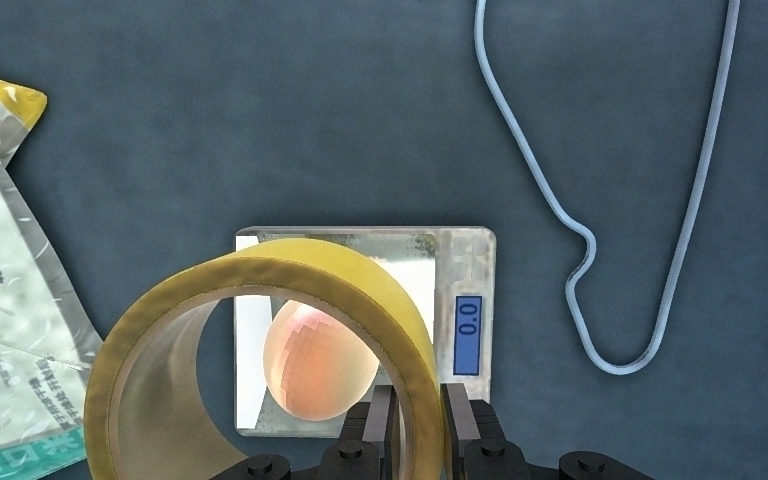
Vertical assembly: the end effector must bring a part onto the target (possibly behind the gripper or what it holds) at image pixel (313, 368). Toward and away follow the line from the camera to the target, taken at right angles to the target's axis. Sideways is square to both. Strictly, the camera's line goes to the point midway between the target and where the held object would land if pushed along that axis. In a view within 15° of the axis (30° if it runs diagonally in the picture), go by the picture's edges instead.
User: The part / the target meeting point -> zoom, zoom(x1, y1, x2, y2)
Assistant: zoom(120, 90, 510, 480)
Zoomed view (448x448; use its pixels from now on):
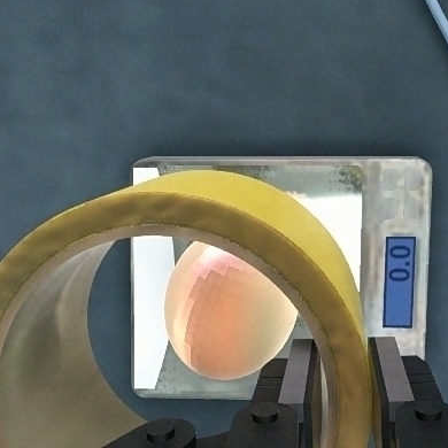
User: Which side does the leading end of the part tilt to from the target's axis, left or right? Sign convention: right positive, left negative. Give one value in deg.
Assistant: 0
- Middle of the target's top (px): (221, 320)
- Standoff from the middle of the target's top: 4 mm
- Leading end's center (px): (207, 323)
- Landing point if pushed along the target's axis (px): (209, 319)
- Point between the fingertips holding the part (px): (345, 386)
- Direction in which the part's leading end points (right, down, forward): [0.06, -0.10, 0.99]
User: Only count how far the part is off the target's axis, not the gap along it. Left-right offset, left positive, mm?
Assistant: 4 mm
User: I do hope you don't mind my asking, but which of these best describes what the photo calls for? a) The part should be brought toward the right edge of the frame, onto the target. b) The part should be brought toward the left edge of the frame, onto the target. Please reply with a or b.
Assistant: a
